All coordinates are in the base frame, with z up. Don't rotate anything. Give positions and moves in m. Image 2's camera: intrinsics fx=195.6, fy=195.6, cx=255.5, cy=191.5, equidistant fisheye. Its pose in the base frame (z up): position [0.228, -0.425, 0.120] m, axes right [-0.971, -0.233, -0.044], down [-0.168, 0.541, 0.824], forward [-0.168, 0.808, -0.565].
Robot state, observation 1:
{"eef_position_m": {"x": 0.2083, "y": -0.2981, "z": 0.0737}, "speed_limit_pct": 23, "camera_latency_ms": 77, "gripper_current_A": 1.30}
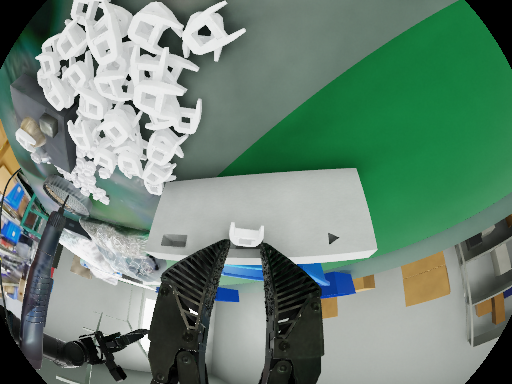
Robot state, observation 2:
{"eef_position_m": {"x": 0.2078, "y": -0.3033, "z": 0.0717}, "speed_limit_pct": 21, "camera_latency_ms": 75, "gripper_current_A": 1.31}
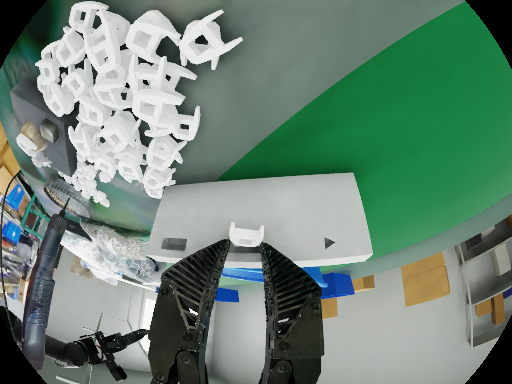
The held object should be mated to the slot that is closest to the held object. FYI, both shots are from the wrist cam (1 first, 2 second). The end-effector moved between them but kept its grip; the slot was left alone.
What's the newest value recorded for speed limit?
21%
